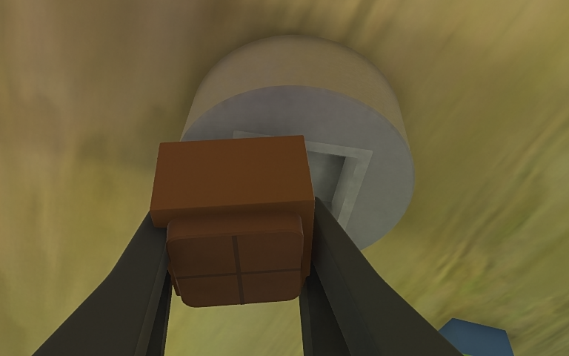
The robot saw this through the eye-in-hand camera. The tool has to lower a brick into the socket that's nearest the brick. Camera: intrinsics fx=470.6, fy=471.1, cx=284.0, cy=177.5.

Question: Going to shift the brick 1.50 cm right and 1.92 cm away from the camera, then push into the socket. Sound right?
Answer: Not yet. Swing the brick's back end 7° left and 3° towards the camera, pivoting on its leading end. Turn it 9° clockwise, as seen from its back end. Then make that move, and push it straight in.
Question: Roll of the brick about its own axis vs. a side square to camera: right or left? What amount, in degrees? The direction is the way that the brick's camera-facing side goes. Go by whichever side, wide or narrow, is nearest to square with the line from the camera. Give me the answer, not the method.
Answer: Left, 3°
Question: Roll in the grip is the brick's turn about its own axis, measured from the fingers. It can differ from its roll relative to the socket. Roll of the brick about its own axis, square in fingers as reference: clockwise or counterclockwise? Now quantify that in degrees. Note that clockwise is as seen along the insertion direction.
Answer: Counterclockwise, 9°
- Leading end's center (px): (237, 188)
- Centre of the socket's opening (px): (292, 191)
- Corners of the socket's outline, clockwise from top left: (244, 141), (358, 158), (333, 233), (235, 220)
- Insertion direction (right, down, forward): [0.04, -0.67, 0.74]
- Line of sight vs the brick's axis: 47°
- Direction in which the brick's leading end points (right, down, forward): [-0.08, -0.72, 0.69]
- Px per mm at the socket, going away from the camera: 2.4
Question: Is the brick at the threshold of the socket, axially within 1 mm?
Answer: No
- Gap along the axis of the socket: 2.10 cm
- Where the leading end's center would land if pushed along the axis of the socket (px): (246, 136)
